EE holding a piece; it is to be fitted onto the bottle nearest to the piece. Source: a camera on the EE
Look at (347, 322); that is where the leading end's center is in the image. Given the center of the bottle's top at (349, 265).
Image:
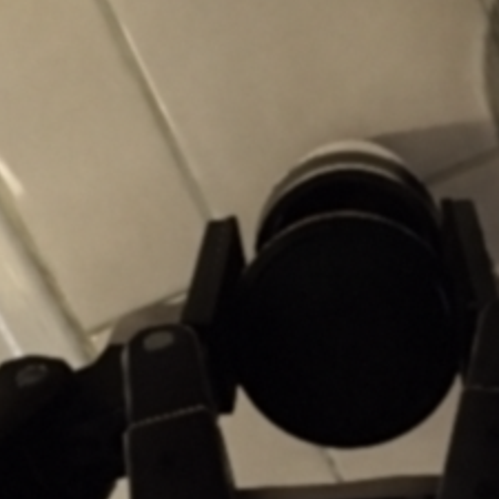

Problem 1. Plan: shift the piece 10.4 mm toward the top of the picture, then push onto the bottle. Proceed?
No. Swing the piece's tail end 4° toward the bottom of the picture, pivoting on its leading end. Then make that move, and slide it straight on.
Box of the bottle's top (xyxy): [253, 168, 444, 356]
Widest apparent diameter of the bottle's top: 192 px
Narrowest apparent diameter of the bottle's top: 188 px
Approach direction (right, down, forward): [0.00, -0.27, 0.96]
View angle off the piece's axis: 11°
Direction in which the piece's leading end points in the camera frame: [0.01, -0.21, 0.98]
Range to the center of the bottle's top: 15.8 cm
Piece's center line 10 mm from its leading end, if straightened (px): (347, 336)
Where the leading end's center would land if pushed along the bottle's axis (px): (348, 314)
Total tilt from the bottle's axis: 4°
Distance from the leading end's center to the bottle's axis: 10.4 mm
